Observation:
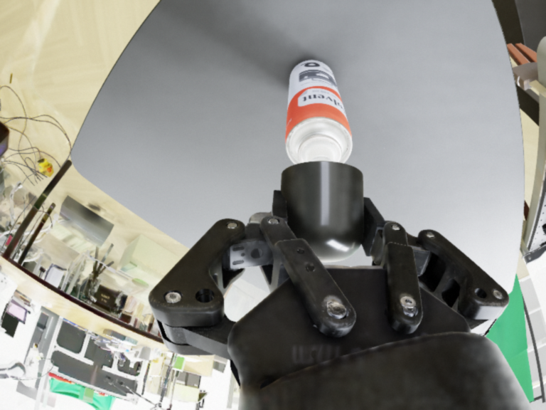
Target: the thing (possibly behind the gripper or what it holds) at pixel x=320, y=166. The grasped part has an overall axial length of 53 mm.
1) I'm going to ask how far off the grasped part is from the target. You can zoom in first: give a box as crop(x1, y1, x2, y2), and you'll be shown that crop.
crop(220, 100, 420, 300)
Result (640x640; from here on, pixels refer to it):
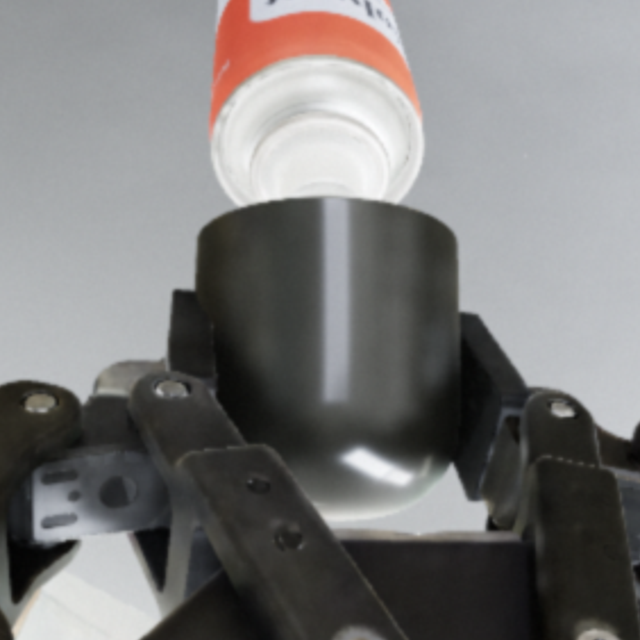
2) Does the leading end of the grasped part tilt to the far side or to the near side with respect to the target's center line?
near side
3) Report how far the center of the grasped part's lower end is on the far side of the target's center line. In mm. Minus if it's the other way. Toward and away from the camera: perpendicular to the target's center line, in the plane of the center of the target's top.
-3.8
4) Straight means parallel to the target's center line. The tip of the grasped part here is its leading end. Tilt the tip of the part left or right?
Left
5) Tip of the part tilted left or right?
Right
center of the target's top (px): (323, 213)
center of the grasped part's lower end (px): (327, 247)
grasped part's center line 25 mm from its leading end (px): (325, 371)
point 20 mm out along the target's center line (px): (328, 278)
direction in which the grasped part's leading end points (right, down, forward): [0.06, -0.97, 0.23]
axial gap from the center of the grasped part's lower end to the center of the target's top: 15.2 mm
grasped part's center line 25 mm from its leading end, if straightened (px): (334, 340)
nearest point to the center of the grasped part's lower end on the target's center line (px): (327, 261)
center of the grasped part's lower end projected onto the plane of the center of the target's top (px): (323, 199)
